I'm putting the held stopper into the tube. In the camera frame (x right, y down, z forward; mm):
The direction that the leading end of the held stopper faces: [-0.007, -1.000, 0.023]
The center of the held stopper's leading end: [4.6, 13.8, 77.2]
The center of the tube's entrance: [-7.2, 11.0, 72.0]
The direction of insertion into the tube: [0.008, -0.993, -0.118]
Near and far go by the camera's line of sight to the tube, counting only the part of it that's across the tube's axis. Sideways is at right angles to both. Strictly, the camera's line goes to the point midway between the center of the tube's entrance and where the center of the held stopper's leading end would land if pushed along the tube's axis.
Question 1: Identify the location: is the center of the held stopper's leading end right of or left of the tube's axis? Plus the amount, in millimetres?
11.9 mm right
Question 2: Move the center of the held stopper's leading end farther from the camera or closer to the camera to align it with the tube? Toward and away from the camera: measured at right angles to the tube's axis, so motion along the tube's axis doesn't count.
Closer
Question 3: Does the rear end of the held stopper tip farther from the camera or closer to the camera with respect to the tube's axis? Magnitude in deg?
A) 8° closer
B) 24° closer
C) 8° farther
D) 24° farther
A
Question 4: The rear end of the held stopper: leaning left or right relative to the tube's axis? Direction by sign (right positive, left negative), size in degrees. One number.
1
